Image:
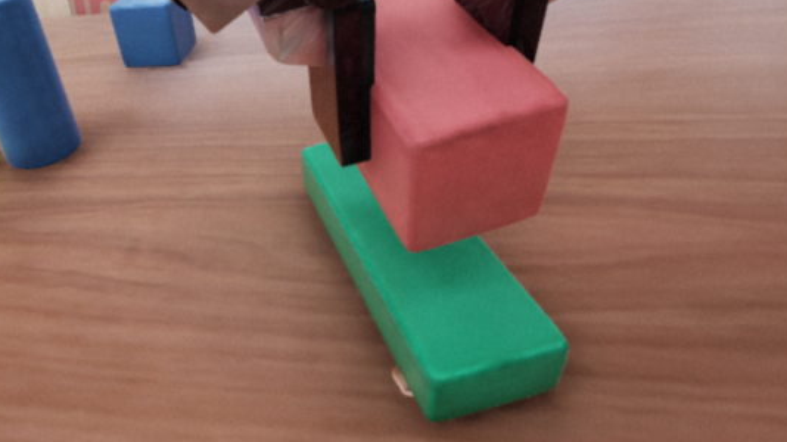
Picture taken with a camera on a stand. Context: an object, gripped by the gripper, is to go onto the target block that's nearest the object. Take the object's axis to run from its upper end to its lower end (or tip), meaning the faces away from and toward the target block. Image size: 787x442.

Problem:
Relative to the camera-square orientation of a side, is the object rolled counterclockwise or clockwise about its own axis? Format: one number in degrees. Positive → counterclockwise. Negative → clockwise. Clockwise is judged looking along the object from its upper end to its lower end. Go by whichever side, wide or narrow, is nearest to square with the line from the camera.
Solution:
26
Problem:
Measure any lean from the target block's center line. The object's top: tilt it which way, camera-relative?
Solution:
Away from the camera.
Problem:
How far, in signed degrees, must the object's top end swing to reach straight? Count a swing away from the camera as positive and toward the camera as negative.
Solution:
+9°
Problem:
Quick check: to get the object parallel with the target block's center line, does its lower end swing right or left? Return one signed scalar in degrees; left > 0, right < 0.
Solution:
0
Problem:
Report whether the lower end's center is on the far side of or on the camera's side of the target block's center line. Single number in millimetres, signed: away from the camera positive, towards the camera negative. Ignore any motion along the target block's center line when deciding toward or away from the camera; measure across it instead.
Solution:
6
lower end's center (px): [412, 148]
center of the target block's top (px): [404, 221]
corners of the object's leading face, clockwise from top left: [315, 97], [414, 69], [542, 218], [408, 259]
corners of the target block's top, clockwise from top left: [298, 146], [387, 126], [577, 343], [433, 384]
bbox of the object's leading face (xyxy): [315, 69, 542, 259]
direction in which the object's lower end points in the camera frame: [0.15, 0.69, 0.71]
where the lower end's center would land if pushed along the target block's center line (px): [410, 208]
